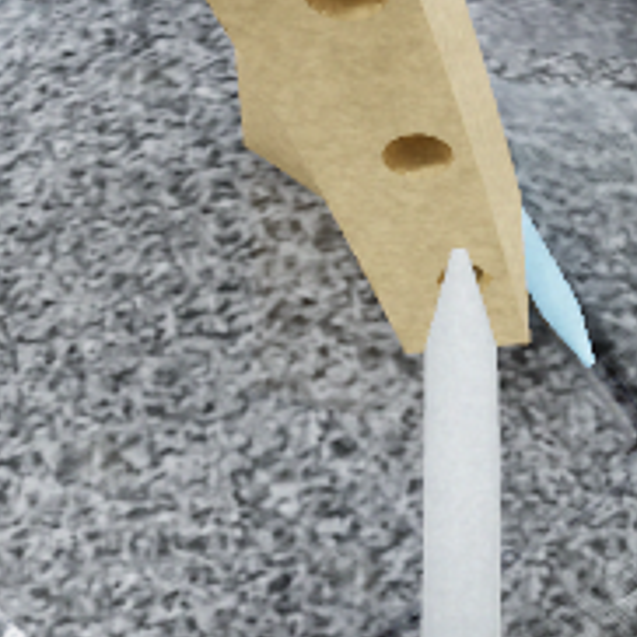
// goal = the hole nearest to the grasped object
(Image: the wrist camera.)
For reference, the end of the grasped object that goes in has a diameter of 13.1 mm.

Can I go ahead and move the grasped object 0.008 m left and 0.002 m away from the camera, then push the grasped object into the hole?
Not yet. Swing the grasped object's back end 6 degrees toward the camera, pivoting on its leading end. Then make that move, and guide it straight in.
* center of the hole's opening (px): (417, 156)
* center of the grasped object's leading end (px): (459, 252)
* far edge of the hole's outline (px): (419, 178)
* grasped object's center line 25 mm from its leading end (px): (461, 361)
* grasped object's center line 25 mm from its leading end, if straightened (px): (461, 354)
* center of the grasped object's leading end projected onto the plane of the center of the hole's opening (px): (455, 149)
